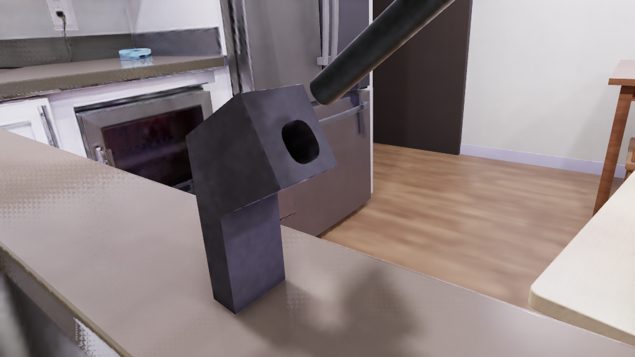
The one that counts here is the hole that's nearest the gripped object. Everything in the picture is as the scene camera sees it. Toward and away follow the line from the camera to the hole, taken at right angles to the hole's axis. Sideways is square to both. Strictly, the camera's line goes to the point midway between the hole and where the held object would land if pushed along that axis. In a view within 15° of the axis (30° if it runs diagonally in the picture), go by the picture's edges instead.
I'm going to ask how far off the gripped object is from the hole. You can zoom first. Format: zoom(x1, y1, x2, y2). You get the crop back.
zoom(230, 10, 420, 200)
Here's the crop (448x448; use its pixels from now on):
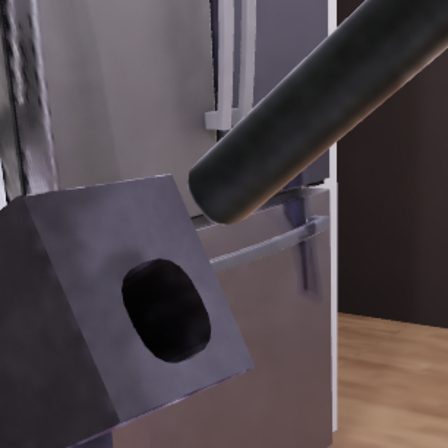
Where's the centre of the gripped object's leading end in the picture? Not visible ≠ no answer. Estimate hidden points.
(212, 199)
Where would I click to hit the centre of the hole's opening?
(168, 310)
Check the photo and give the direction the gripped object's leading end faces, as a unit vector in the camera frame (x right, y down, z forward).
[-0.60, 0.40, 0.70]
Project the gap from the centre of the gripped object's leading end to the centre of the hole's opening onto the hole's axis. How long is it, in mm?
14.6 mm
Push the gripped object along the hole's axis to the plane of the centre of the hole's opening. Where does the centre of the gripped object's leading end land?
(131, 251)
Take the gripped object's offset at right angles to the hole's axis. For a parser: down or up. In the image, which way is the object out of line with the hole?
up
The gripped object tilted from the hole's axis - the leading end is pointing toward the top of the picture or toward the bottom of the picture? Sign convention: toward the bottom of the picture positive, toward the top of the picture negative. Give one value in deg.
7
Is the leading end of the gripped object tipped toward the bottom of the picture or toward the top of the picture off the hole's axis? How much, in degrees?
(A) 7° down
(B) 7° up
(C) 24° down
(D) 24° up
A
